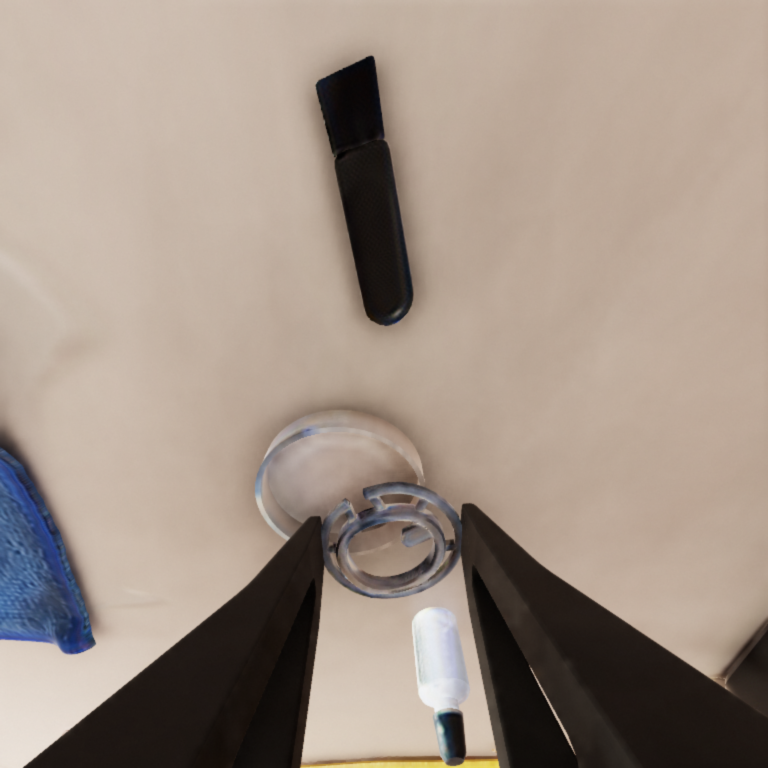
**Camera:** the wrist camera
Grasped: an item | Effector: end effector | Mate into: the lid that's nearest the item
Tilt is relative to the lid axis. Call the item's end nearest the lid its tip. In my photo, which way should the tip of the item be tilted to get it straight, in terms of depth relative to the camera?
Toward the camera
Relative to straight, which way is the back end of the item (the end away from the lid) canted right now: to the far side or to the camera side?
Camera side
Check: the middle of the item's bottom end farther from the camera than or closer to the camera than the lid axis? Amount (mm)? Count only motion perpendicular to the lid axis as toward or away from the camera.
6.2 mm farther
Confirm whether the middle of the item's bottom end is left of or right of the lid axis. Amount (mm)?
13.6 mm right
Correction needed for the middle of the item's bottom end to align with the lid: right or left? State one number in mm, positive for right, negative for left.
-13.6
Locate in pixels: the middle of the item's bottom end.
(388,540)
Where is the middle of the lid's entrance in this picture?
(341,497)
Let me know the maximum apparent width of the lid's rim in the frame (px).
160
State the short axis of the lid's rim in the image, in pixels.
119
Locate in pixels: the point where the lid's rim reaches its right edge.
(421,500)
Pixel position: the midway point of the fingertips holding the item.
(391,527)
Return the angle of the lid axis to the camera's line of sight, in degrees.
44
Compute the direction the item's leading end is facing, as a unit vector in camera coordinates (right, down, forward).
[-0.01, -0.41, 0.91]
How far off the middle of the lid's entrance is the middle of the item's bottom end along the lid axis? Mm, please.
8.6 mm
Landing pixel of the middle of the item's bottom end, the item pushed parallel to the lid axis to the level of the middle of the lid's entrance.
(388,516)
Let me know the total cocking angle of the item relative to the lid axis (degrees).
4
